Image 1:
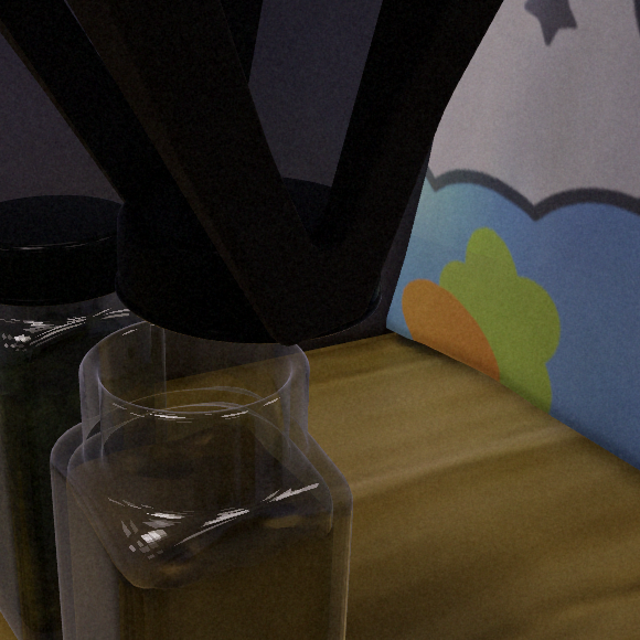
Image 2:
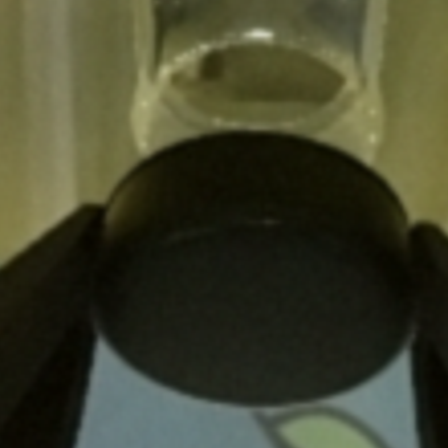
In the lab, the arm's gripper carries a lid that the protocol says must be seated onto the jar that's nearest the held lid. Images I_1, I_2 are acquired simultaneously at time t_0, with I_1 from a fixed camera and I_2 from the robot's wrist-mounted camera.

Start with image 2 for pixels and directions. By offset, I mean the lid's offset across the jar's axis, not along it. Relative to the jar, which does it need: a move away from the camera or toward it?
toward

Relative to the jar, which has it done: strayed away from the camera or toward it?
away
